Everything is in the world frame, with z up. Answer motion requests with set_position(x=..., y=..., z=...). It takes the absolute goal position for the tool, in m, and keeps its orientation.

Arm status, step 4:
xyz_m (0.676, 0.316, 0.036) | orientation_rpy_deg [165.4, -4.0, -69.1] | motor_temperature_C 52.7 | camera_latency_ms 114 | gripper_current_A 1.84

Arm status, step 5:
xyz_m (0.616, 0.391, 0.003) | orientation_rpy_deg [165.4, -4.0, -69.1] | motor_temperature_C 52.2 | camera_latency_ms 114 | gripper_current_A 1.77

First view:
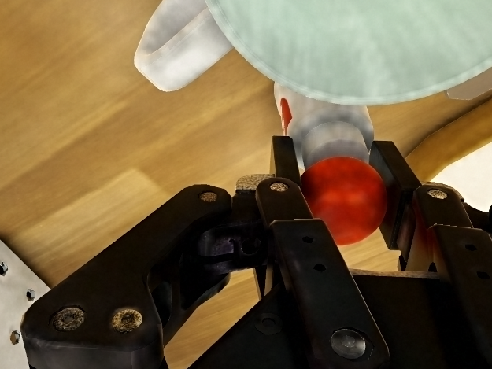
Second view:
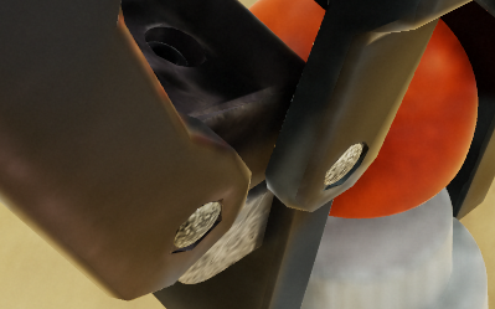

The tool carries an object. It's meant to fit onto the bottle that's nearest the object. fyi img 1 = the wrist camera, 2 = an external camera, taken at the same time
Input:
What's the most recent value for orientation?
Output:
[165.4, -4.0, -69.1]
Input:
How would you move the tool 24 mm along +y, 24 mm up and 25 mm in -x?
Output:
set_position(x=0.591, y=0.415, z=0.027)
